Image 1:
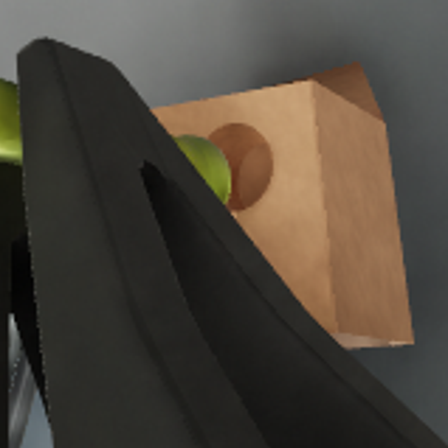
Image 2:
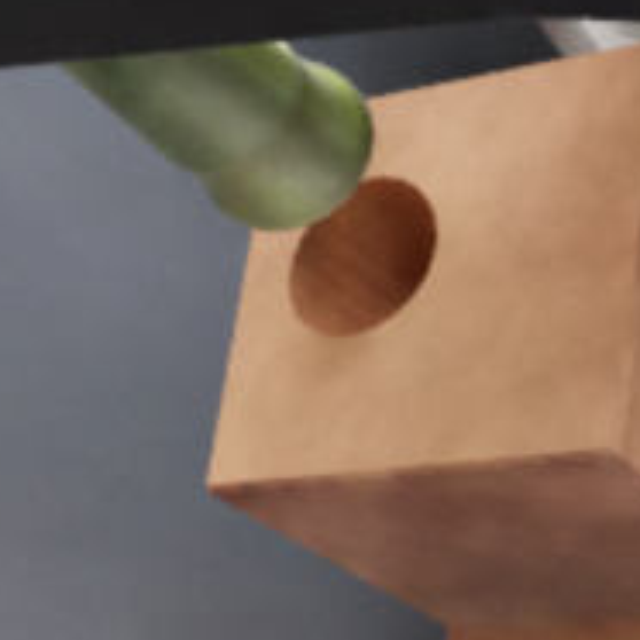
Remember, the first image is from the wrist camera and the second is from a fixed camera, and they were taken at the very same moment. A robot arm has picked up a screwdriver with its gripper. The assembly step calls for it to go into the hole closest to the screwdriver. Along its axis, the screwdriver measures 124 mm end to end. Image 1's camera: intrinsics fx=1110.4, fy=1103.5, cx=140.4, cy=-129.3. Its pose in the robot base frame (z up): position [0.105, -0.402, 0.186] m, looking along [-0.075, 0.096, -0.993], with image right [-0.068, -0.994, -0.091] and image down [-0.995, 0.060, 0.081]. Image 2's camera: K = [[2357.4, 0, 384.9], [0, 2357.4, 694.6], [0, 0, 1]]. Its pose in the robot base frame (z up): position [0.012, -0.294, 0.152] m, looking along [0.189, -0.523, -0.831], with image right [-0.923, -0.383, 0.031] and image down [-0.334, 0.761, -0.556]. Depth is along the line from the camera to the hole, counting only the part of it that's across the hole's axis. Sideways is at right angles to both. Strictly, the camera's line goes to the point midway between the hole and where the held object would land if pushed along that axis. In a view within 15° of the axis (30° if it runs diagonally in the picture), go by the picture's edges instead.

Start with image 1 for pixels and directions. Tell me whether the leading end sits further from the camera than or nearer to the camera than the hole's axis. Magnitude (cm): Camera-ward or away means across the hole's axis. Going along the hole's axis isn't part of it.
0.21 cm nearer

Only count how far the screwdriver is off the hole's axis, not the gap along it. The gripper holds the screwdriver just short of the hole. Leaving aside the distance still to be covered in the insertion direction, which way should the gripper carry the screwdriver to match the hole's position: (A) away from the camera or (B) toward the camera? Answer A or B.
A

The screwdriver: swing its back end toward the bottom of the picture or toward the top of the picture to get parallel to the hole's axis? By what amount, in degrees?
2° up

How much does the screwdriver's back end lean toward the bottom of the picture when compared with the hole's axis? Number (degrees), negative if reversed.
+2

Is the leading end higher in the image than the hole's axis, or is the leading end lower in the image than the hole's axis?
lower

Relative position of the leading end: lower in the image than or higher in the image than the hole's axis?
lower

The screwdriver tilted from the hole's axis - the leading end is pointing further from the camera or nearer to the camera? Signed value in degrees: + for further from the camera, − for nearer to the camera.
0

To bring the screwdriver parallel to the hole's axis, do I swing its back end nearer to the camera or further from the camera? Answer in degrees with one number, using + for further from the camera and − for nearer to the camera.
0
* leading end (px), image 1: [198, 184]
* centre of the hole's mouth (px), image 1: [233, 166]
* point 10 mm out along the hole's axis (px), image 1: [199, 153]
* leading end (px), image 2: [310, 164]
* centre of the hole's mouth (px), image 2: [361, 258]
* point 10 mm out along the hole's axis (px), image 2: [270, 191]
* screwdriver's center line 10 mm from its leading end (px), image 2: [213, 86]
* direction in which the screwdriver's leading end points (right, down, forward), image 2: [0.54, 0.28, 0.80]
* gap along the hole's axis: 1.15 cm
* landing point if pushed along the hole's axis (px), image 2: [414, 244]
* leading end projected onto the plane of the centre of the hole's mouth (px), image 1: [238, 198]

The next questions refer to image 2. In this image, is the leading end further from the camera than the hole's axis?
no
